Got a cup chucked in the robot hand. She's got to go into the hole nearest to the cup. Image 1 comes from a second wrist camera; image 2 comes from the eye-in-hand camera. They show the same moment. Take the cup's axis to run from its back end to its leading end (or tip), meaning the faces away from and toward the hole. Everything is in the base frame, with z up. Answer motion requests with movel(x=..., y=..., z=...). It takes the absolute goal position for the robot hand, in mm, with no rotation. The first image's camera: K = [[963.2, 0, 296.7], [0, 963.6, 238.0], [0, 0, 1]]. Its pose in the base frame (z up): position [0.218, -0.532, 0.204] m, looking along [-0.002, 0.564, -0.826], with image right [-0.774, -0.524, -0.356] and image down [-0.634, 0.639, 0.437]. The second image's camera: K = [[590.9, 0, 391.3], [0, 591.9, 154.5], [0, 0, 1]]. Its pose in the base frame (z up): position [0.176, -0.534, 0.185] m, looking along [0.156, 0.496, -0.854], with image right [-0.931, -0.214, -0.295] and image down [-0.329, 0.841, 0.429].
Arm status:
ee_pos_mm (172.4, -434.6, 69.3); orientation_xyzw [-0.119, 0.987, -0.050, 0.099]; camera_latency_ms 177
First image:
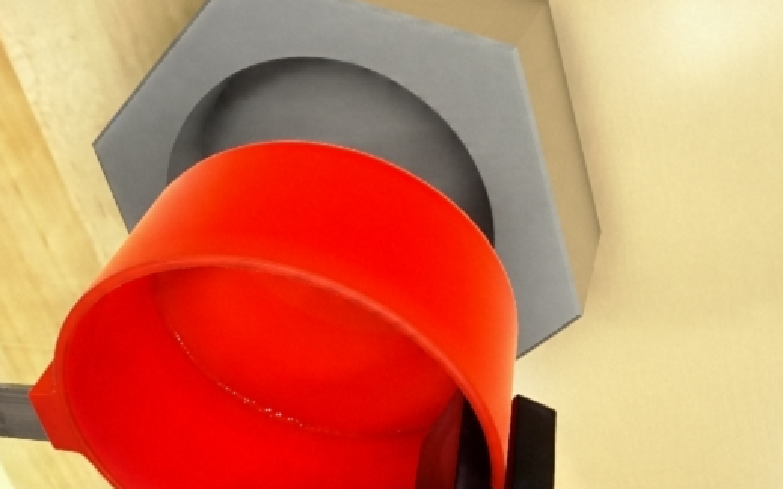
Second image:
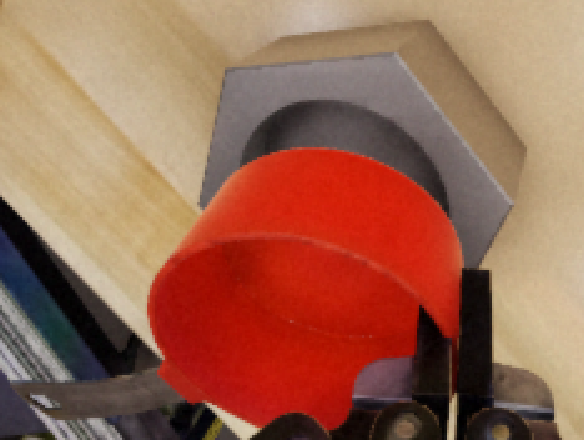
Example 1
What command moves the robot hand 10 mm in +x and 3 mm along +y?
movel(x=182.4, y=-431.6, z=69.3)
